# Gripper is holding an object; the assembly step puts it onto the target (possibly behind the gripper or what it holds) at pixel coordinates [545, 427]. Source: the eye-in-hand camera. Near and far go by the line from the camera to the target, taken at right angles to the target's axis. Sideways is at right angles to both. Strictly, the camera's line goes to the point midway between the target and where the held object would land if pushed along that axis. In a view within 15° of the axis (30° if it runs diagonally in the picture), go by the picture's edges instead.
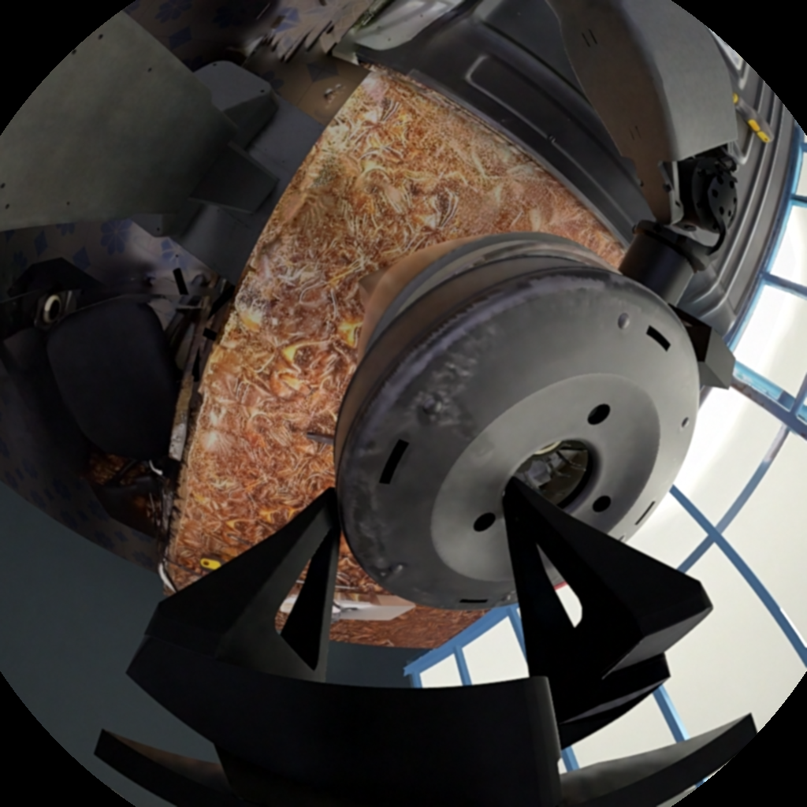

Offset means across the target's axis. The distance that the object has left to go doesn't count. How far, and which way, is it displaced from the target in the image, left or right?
12.3 mm left
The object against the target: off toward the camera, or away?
away
